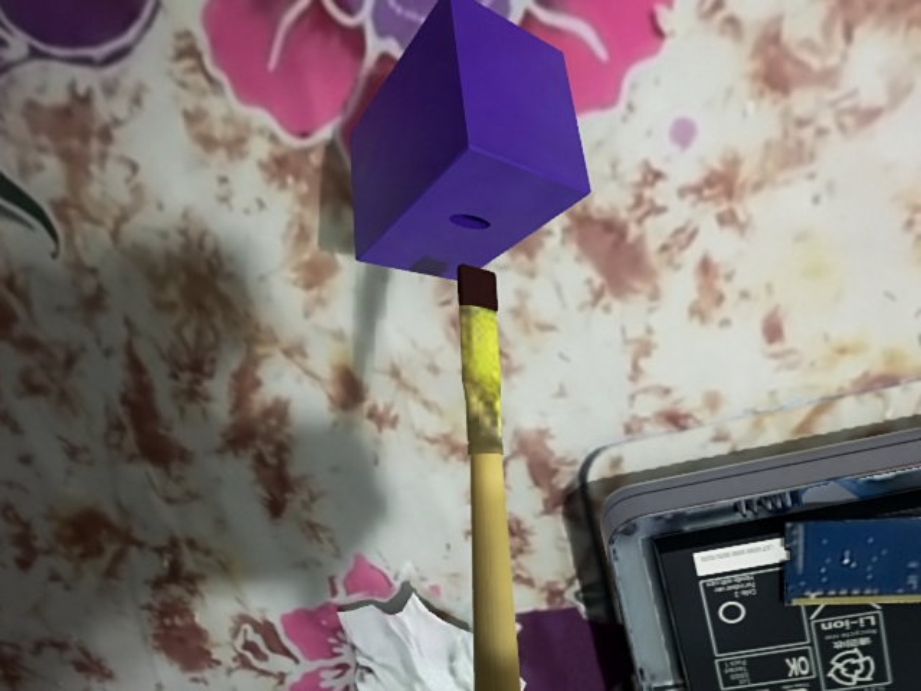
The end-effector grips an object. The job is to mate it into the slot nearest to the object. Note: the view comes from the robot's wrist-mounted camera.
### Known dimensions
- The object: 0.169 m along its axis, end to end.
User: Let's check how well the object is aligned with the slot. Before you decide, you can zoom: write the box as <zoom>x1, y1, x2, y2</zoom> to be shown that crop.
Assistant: <zoom>350, 140, 650, 440</zoom>
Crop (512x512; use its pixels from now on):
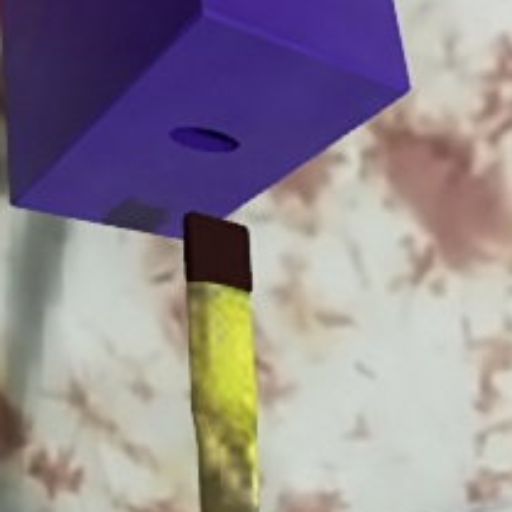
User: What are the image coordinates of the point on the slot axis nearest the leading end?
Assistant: [214, 225]
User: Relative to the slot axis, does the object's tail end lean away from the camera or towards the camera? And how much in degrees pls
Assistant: towards, 1°
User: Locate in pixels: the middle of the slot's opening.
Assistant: [204, 140]
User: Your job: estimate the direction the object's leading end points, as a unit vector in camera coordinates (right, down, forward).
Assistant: [-0.04, -0.95, 0.31]
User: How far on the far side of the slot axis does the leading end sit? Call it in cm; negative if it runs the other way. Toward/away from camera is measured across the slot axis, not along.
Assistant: -0.16
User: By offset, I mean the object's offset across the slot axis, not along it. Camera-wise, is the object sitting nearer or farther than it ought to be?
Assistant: nearer
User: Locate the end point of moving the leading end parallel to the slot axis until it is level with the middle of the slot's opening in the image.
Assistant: [205, 133]
